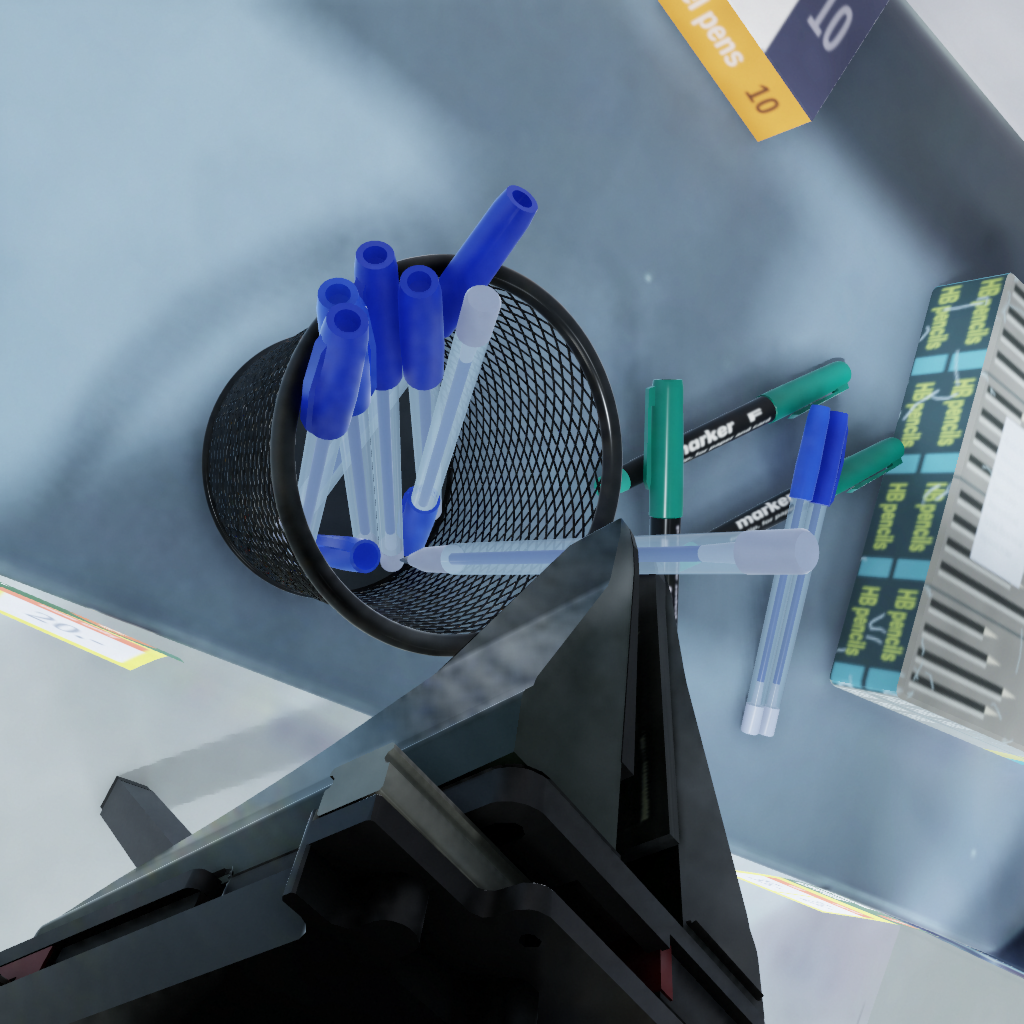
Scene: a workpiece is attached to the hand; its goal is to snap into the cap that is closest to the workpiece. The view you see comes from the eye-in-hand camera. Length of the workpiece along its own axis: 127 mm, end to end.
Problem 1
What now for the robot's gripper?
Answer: Swing the workpiece's rear end 5.1° down in the image and 3.4° closer to the camera, pivoting on its leading end. Shift the workpiece 3.2 mm closer to the camera. Then slide it straight in.

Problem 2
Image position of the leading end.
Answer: x=400, y=560

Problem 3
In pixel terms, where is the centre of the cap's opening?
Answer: x=365, y=556

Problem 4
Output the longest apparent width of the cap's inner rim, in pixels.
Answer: 28 px

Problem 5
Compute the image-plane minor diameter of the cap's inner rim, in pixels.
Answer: 25 px

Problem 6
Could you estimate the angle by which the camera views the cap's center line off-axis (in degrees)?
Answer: 25.0°

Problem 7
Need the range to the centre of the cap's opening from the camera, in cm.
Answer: 27.3 cm

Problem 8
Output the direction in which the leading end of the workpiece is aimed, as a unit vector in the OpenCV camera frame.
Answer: [-0.61, 0.05, 0.79]

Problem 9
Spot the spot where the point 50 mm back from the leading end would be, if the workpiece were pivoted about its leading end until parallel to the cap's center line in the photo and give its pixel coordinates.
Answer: x=502, y=575
